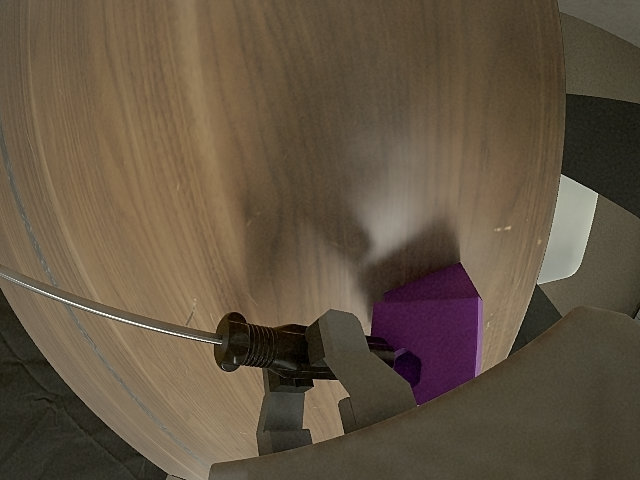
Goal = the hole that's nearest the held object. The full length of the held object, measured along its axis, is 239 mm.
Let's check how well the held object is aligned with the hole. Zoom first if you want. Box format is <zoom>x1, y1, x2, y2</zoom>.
<zoom>230, 260, 440, 470</zoom>
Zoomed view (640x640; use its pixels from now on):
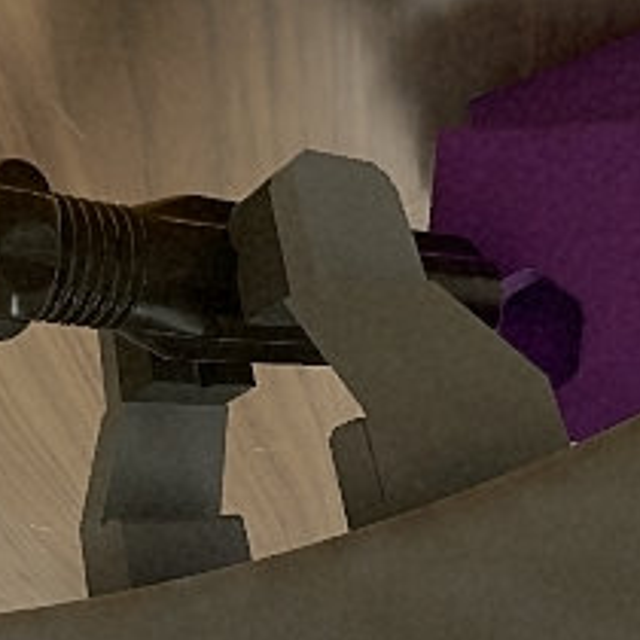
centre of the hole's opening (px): [522, 336]
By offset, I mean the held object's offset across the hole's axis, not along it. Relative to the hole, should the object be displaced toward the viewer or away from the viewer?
Toward the viewer
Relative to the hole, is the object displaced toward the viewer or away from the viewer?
Away from the viewer
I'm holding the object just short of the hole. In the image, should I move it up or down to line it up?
down
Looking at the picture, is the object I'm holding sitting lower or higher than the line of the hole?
higher
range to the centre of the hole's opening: 15.7 cm
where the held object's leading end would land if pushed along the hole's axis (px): [473, 300]
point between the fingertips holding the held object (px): [228, 237]
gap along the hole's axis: 3 mm
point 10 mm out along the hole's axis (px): [497, 337]
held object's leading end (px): [466, 300]
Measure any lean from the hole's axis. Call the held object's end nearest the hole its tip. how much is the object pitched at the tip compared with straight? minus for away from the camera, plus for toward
+12°
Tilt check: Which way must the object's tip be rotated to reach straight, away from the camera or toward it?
The tip must be rotated 12° away from the camera.
